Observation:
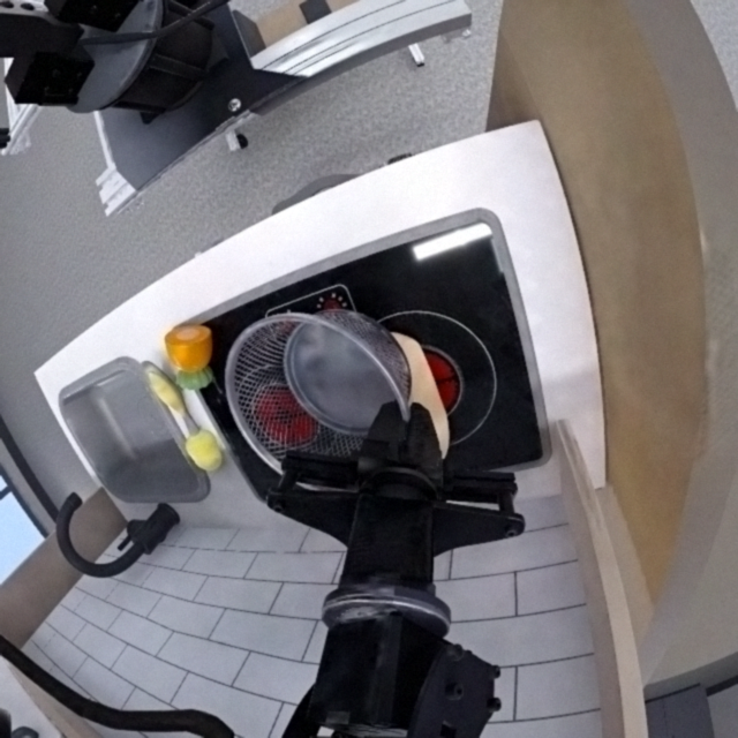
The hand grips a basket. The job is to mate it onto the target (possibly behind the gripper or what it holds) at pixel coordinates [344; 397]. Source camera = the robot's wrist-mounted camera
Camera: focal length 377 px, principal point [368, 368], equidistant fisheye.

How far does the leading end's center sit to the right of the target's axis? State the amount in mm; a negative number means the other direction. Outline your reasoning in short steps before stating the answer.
Leading end at [346, 373], target at [344, 397]
Gap along the axis ≈ 32.0 mm
Pushed straight on, it lands at [359, 354]
Its miss has a component of 16.2 px to the right
Scale that way ≈ 1.35 px/mm
Offset = 16.2 / 1.35 = 12.0 mm
Answer: 12.0
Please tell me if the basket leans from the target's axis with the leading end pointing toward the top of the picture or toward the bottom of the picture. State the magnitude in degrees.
3° up
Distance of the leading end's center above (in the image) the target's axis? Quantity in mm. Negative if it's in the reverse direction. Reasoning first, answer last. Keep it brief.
Leading end at [346, 373], target at [344, 397]
Gap along the axis ≈ 32.0 mm
Pushed straight on, it lands at [359, 354]
Its miss has a component of 44.2 px toward the top of the picture
Scale that way ≈ 1.26 px/mm
Offset = 44.2 / 1.26 = 35.1 mm
Answer: 35.1
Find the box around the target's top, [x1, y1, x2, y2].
[172, 215, 544, 501]
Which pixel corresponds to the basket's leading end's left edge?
[288, 363]
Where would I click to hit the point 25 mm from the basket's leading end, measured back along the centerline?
[329, 392]
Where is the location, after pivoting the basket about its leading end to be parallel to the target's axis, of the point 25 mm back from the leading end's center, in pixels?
[333, 391]
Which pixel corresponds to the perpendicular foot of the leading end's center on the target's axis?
[330, 419]
